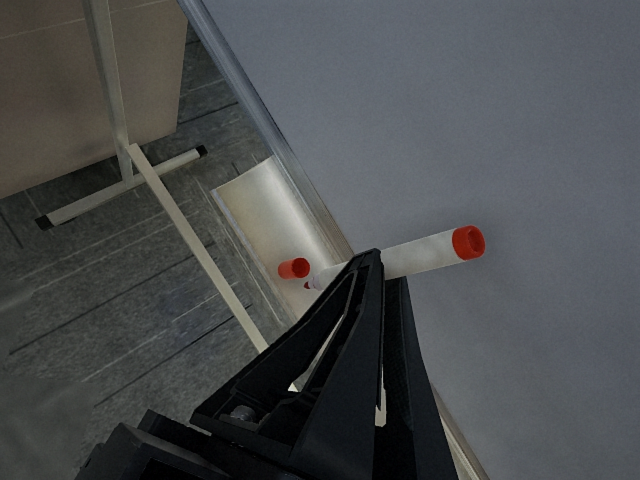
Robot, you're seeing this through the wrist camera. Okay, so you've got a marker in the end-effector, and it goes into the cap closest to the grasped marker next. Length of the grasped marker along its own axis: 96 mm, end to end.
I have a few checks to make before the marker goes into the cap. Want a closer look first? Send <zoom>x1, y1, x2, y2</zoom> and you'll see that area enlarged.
<zoom>270, 220, 380, 330</zoom>
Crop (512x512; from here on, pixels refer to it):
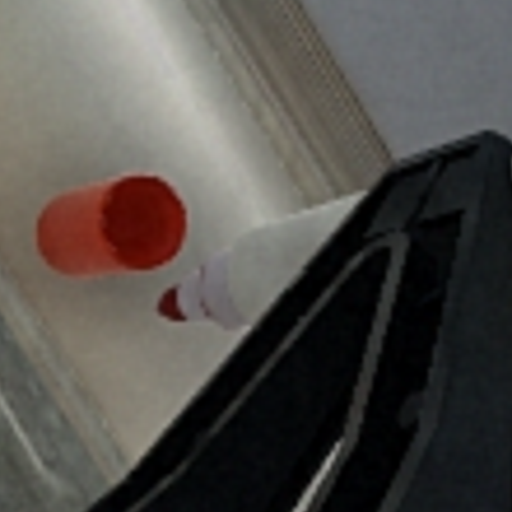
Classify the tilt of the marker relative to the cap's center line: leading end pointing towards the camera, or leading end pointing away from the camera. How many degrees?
11° towards
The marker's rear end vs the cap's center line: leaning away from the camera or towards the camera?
away
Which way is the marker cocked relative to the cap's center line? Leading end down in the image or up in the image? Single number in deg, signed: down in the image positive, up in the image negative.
6
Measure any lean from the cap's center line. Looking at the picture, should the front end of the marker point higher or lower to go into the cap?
higher
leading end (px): (161, 308)
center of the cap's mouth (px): (142, 221)
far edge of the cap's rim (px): (180, 218)
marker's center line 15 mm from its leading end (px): (240, 287)
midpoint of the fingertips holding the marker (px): (504, 216)
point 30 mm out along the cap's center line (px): (258, 202)
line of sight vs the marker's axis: 33°
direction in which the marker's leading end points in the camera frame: [-0.56, 0.24, 0.79]
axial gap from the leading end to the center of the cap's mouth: 1.1 mm
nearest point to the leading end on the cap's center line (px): (146, 221)
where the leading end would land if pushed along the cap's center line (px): (157, 308)
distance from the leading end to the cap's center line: 9.5 mm
